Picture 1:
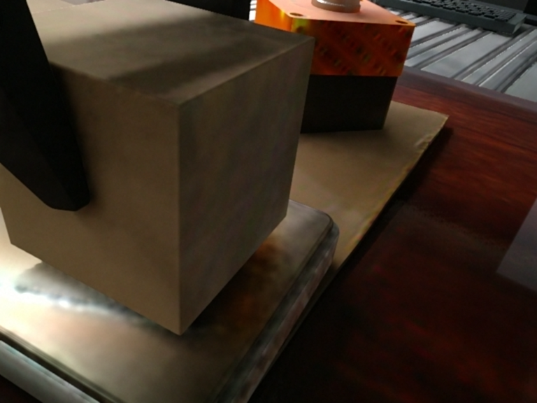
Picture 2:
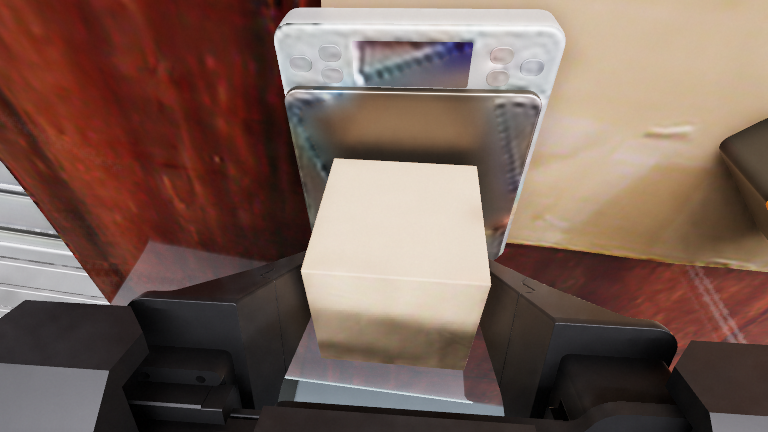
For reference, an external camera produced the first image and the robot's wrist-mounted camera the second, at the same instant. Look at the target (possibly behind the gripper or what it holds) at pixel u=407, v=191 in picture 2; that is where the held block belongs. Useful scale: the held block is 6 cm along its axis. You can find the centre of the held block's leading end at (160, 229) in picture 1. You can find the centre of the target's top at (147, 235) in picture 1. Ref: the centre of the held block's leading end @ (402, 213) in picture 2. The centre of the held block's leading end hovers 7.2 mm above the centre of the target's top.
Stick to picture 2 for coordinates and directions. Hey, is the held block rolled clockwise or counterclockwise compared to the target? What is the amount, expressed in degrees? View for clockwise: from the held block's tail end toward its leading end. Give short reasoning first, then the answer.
Across its leading end, its midline runs from (339, 209) to (466, 217)
Matched to the target, that would run from (339, 209) to (466, 216)
So it's rolled about 1° clockwise
=> Clockwise, 1°
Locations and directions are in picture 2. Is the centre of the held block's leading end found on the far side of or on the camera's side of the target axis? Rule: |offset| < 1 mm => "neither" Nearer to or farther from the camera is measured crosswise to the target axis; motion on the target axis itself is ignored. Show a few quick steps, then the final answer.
Picture 2: leading end at (402, 213), target at (407, 191)
Picture 1: leading end at (160, 229), target at (147, 235)
Let g be the gap along the axis, d the offset away from picture 2's camera, and s the offset to the right in picture 2
s ≈ -2.0 mm
In picture 2 it looks 10.1 mm out along the axis: 0.66 g + 0.75 d + 0.01 s = 10.1
In picture 1 it looks 1.7 mm out along the axis: 0.78 g - 0.41 d + 0.47 s = 1.7
Solving: g = 7.2 mm, d = 7.2 mm
=> Far side
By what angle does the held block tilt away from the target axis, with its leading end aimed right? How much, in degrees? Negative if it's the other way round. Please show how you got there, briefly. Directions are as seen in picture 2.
Leading end at (402, 213)
50 mm back along its center line: (394, 304)
If it were straight, that would be at (397, 305)
The difference has a component of 2.6 px left
At about 2.65 px/mm, that's 2.6 / 2.65 = 1.0 mm
Its tail end leans asin(1.0 / 50) = 1° that way, so its leading end points right
=> 1
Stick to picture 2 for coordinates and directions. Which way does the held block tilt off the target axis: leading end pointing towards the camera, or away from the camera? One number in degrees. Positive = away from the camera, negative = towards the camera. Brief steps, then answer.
Leading end at (402, 213)
50 mm back along its center line: (394, 304)
If it were straight, that would be at (397, 305)
The difference has a component of 0.5 px towards the camera
At about 1.46 px/mm, that's 0.5 / 1.46 = 0.3 mm
Its tail end leans asin(0.3 / 50) = 0° that way
=> 0
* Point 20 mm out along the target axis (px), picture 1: (145, 184)
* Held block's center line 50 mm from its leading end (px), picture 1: (155, 72)
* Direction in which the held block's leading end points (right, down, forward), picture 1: [-0.11, 0.81, 0.57]
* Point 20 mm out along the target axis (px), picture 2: (406, 222)
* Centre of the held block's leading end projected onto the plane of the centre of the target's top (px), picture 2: (402, 202)
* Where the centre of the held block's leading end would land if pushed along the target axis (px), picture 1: (161, 246)
